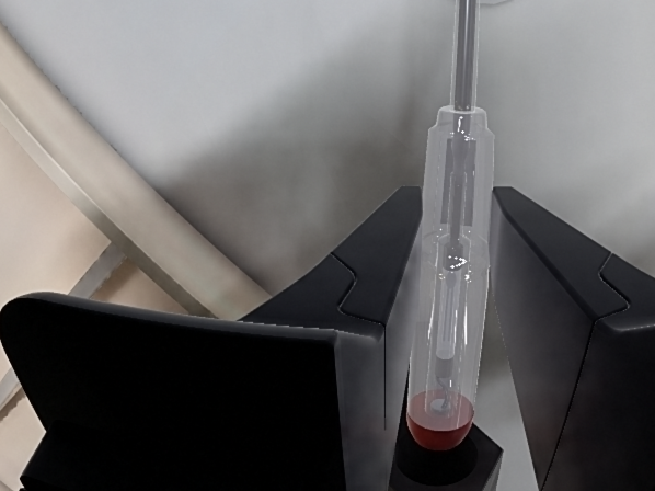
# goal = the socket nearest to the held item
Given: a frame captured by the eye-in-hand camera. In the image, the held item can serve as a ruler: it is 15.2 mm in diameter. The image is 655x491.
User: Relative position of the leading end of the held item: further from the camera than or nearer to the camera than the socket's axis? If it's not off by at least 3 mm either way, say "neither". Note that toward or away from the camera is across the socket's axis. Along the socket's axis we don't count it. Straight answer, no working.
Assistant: neither
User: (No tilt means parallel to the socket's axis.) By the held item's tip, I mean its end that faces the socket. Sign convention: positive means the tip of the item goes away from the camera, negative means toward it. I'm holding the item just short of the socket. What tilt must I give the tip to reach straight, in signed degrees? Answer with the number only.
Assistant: 5
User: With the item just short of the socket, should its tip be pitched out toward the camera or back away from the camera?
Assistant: Back away from the camera
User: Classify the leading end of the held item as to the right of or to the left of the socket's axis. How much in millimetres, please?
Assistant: 0.1 mm right
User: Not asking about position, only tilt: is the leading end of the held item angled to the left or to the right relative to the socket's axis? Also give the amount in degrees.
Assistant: 1° left
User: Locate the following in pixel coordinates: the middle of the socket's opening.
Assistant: (436, 454)
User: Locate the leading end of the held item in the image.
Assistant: (437, 435)
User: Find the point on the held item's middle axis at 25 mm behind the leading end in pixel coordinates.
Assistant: (445, 353)
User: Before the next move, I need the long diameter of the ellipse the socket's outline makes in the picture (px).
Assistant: 84
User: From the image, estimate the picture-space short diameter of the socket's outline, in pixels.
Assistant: 60
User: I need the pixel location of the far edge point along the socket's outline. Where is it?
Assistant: (438, 425)
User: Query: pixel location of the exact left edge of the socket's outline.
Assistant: (394, 451)
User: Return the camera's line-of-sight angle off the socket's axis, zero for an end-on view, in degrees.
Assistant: 39
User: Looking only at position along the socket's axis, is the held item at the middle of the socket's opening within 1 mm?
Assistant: no
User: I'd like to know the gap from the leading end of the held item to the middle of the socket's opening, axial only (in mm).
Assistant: 6.9
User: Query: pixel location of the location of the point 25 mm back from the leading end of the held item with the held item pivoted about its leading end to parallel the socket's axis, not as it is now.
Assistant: (443, 359)
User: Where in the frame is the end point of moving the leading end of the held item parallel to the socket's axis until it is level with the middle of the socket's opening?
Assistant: (436, 452)
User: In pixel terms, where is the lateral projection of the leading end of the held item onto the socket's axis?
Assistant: (437, 436)
